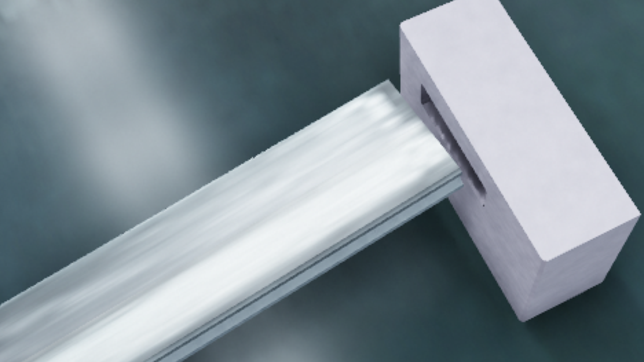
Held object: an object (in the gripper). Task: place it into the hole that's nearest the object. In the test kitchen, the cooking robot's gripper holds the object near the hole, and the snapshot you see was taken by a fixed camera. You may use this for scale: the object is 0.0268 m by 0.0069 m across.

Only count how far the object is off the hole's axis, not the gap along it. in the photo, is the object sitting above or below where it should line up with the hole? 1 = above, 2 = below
1
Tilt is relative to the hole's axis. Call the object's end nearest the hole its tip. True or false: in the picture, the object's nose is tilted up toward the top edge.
True
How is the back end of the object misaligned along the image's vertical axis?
Tilted down
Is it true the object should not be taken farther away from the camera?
No
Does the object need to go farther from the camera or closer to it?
Farther from the camera, by 7 mm.
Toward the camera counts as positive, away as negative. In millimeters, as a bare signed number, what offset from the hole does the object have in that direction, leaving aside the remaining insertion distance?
7
